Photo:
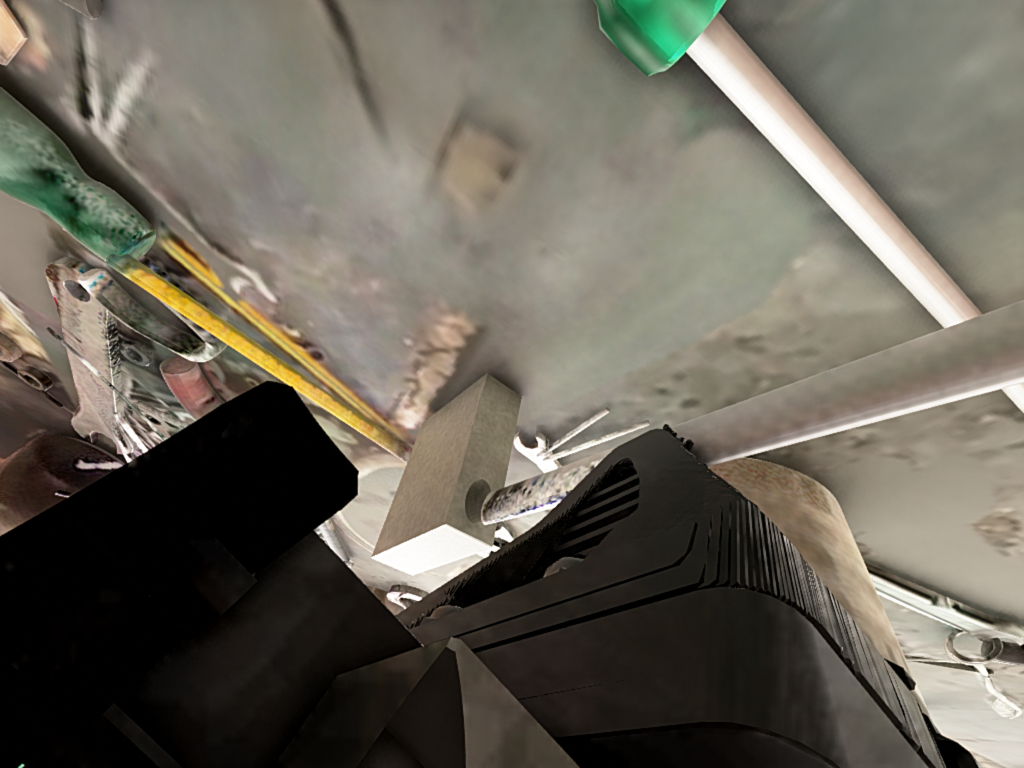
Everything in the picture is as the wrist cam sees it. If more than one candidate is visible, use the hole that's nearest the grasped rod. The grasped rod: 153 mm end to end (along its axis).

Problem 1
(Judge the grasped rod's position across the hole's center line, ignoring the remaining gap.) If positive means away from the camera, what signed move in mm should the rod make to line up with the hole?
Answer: -2 mm

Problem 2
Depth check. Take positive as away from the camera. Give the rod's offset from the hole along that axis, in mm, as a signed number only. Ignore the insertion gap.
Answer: +2

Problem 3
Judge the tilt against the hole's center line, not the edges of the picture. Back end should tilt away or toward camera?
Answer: away

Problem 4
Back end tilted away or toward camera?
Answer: toward

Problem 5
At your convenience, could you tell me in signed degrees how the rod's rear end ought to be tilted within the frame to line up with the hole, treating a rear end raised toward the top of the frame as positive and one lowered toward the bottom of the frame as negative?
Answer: +3°

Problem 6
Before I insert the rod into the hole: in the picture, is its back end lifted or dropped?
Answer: Dropped

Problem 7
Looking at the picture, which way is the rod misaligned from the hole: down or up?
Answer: Down

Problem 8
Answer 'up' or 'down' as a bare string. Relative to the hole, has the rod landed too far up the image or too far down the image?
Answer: down

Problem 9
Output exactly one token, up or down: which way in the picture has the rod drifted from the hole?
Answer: down
